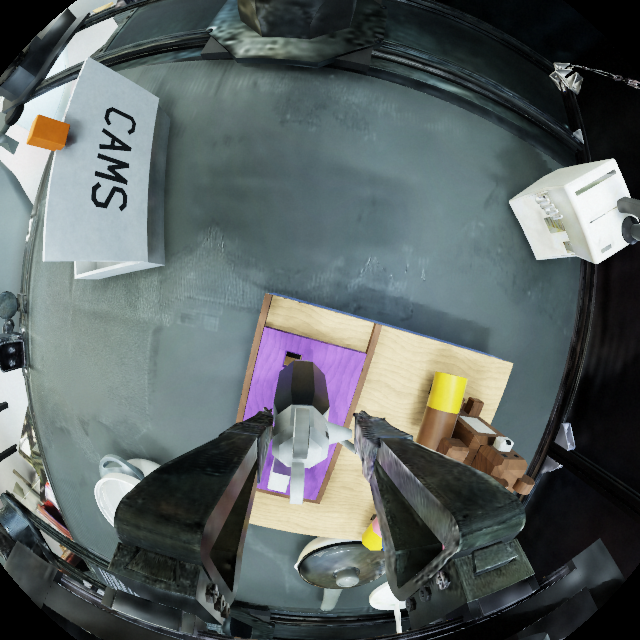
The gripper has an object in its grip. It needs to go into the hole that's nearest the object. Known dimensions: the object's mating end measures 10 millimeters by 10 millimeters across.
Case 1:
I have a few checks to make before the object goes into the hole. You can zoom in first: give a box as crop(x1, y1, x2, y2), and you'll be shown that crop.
crop(260, 320, 360, 420)
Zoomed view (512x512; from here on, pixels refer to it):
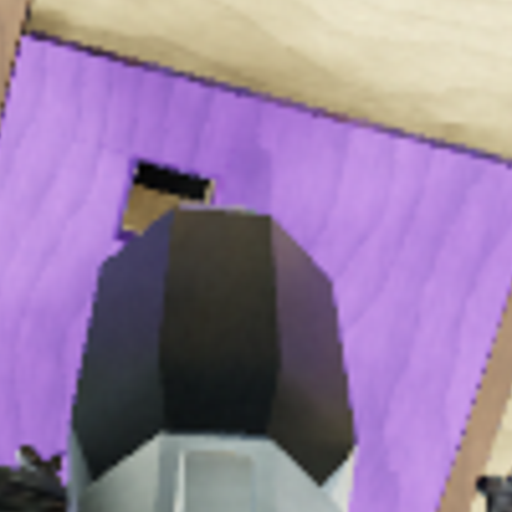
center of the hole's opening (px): (166, 210)
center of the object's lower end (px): (216, 229)
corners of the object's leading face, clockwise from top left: (186, 198), (250, 203), (244, 260), (182, 256)
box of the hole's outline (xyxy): [113, 158, 219, 262]
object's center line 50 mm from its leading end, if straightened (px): (206, 368)
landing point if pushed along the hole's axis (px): (217, 213)
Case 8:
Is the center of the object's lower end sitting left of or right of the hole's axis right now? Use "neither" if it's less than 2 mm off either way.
right
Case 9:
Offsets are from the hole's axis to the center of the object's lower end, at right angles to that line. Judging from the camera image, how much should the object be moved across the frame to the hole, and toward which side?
7 mm toward the left
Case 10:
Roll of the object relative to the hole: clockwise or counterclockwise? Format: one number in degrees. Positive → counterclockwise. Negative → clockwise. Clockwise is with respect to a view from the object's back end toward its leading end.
11
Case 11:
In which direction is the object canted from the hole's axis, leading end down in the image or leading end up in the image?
up
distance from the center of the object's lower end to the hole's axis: 7 mm
